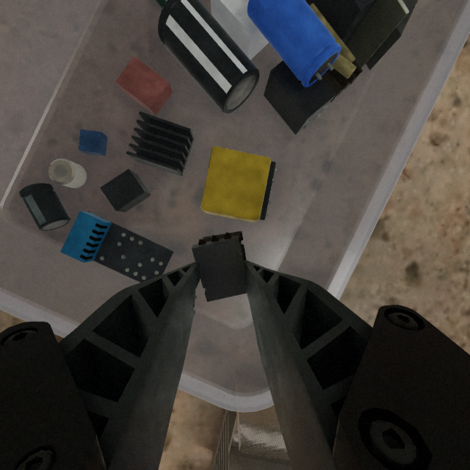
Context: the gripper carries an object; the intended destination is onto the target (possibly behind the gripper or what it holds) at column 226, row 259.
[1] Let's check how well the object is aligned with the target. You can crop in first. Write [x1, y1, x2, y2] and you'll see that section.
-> [150, 200, 270, 320]
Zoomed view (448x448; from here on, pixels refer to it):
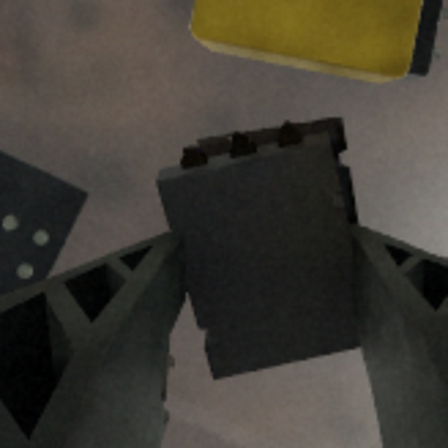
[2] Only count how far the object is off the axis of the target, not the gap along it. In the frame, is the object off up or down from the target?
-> down
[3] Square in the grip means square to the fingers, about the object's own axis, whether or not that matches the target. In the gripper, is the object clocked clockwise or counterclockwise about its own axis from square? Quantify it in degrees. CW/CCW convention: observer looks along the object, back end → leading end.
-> Counterclockwise, 12.2°
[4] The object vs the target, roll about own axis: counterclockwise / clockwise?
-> Counterclockwise
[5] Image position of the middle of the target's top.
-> (284, 222)
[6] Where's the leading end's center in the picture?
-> (269, 249)
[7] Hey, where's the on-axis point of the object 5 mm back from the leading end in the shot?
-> (269, 267)
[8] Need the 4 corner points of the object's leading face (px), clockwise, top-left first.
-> (160, 167), (327, 130), (371, 324), (215, 359)
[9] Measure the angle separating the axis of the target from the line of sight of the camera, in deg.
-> 7.5°
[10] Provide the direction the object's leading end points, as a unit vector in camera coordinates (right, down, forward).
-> [-0.05, -0.28, 0.96]
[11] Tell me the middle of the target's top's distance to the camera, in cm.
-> 11.4 cm
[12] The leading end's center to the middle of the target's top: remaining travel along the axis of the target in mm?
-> Hard to tell when looking along the axis: probably 9 to 22 mm. A look from the side would settle it.
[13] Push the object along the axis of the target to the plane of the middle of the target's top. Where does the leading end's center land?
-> (270, 234)
